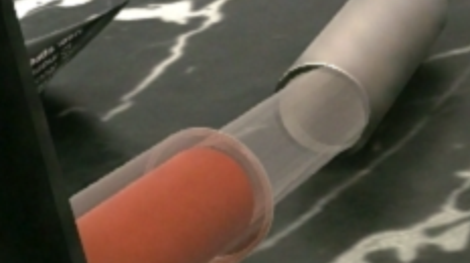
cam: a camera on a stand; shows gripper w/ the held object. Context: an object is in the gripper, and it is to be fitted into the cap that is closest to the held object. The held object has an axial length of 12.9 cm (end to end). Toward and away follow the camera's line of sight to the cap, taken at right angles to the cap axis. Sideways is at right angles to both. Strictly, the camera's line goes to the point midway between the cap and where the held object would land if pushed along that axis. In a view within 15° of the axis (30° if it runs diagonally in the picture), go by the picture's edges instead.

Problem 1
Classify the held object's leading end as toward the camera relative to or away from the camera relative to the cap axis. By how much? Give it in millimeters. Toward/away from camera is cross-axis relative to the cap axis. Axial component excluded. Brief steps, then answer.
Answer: Leading end at (331, 106), cap at (321, 112)
Gap along the axis ≈ 3.5 mm
Pushed straight in, it lands at (339, 95)
Its miss has a component of 24.8 px toward the camera
Scale that way ≈ 6.54 px/mm
Offset = 24.8 / 6.54 = 3.8 mm
=> Toward, 3.8 mm

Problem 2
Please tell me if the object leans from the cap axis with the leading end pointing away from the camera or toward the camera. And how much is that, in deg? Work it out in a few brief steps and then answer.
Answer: If it were straight, the object would be seen about 32° from end-on
It's seen about 26° from end-on
Its back end leans 32 - 26 = 6° toward the camera, so its leading end points away from the camera
=> Away, 6°

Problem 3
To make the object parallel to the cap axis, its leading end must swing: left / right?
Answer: Left

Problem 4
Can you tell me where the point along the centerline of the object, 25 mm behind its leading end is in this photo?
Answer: (252, 163)

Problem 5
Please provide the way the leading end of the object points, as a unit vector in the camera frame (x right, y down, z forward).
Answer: [0.39, -0.31, 0.87]
